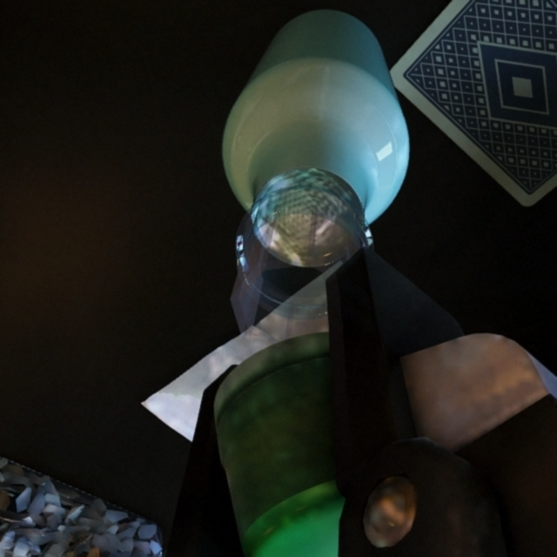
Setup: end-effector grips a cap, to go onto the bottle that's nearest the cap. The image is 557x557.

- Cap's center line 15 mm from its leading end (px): (335, 493)
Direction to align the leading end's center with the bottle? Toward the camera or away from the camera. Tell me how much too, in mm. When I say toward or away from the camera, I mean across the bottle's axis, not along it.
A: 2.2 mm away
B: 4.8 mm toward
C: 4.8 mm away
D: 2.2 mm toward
B
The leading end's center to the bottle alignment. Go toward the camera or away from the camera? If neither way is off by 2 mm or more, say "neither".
Toward
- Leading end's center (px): (304, 390)
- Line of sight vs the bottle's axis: 37 degrees
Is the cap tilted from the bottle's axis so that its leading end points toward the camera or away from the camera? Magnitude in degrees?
Toward, 11 degrees
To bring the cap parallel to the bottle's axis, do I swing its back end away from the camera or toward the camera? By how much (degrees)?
Toward, 11 degrees
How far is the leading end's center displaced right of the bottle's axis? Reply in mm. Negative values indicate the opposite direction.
+2.1
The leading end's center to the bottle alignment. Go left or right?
Left
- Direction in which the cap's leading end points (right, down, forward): [-0.23, -0.68, 0.69]
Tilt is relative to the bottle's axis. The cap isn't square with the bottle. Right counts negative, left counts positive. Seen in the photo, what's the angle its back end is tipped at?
-19°
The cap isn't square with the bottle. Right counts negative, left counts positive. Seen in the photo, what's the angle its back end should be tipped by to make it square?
19°
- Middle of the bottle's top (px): (296, 312)
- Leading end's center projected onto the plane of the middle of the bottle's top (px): (308, 338)
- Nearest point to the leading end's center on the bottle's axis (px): (291, 363)
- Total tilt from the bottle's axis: 22 degrees
